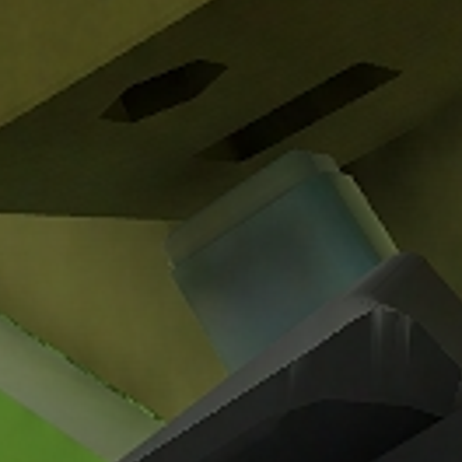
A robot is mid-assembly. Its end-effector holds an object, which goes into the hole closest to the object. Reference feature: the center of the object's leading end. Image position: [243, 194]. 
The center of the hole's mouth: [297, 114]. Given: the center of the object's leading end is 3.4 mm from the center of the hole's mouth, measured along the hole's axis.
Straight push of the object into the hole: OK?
Not yet. Tilt the object's back end 7° left, pivoting on its leading end. Twist it 6° counterclockwise, as seen from its back end. Move the object 7.0 mm right and 4.3 mm closer to the camera. Then guide it straight in.
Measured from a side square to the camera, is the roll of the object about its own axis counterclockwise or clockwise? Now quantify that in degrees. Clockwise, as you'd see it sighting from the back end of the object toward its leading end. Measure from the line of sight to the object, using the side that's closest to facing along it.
Counterclockwise, 14°
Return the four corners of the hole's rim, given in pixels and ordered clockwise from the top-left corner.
[188, 157], [359, 60], [405, 72], [241, 163]
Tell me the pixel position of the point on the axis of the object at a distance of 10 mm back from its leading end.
[304, 295]
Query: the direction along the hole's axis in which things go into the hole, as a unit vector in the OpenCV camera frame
[-0.37, -0.87, 0.32]
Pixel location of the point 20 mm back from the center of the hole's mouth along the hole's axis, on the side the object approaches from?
[400, 335]
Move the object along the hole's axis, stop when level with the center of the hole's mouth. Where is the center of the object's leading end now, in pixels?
[227, 159]
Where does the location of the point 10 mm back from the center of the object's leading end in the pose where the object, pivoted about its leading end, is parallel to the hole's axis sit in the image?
[291, 301]
